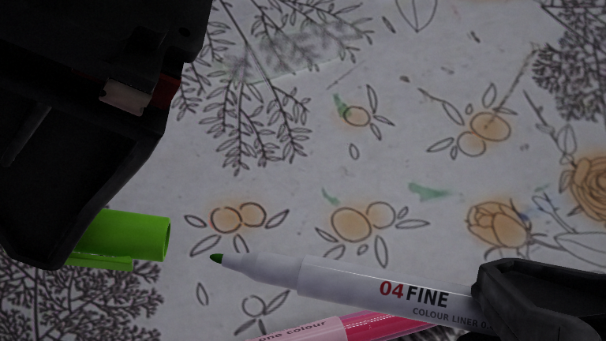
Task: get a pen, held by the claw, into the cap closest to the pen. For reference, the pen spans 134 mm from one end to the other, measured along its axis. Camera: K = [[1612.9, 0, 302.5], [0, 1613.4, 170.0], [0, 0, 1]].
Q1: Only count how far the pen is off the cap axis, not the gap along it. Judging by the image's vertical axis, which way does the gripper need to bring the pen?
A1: Up

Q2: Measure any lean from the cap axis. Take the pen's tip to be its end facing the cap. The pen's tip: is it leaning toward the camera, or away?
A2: away

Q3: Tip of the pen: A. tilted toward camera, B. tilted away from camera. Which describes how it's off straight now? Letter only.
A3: B

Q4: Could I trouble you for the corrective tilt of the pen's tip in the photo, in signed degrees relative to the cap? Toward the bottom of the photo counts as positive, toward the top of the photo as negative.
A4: +4°

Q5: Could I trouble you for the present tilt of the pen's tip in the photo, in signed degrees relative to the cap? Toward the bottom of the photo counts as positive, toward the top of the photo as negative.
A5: -4°
